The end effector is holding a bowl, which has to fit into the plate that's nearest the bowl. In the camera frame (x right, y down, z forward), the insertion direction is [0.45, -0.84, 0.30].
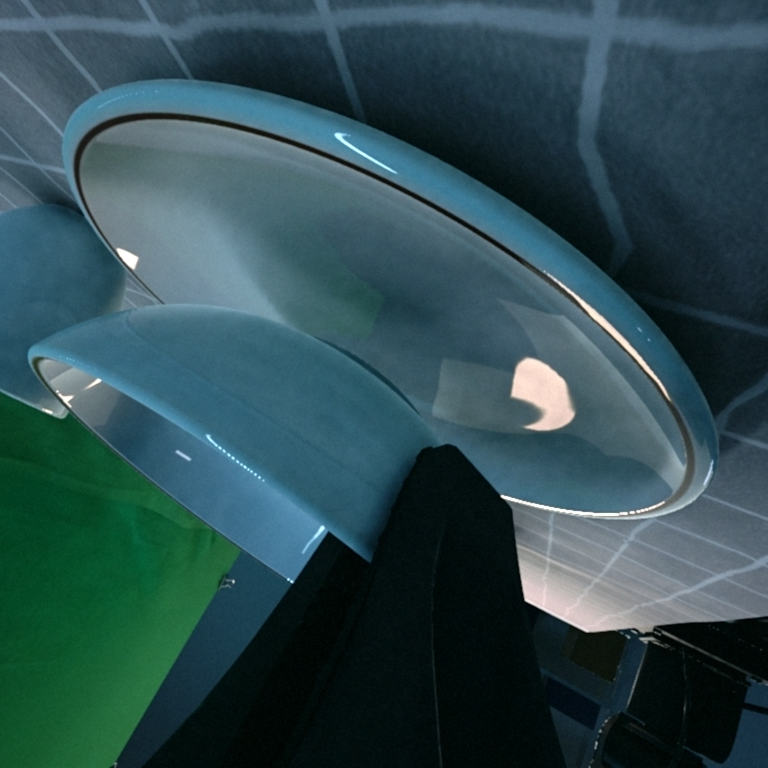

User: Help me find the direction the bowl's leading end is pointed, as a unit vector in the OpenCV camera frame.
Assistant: [0.51, -0.72, 0.47]
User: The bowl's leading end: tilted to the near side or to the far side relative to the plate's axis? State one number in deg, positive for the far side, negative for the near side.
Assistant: 10
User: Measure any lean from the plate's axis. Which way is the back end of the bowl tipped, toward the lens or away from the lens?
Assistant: Toward the lens
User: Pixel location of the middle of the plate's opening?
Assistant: (361, 376)
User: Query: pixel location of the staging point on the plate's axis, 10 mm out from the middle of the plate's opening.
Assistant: (345, 405)
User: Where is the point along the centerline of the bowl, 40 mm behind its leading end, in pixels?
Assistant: (261, 518)
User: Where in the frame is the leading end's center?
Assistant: (346, 402)
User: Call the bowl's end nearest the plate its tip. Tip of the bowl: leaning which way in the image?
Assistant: Right
